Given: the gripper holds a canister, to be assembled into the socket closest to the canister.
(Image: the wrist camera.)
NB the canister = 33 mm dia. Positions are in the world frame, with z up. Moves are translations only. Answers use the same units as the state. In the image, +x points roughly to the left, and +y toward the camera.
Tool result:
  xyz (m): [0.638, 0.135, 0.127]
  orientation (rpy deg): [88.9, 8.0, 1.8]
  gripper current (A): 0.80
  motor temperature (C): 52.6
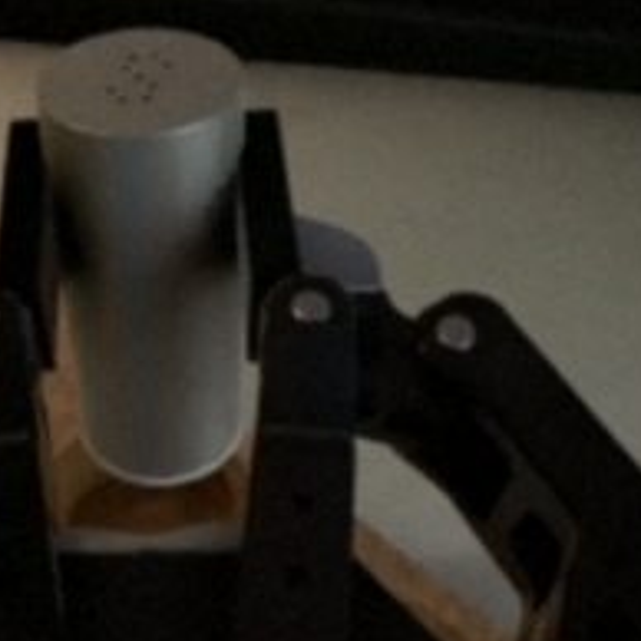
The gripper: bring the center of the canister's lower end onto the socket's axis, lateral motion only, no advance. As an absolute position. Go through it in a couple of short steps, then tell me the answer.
Now at [0.638, 0.135, 0.127]
Move by [-0.001, 0.002, 0.000]
x: 0.638 - 0.001 = 0.637
y: 0.135 + 0.002 = 0.137
z: 0.127 + 0.000 = 0.127
Final answer: [0.637, 0.137, 0.127]
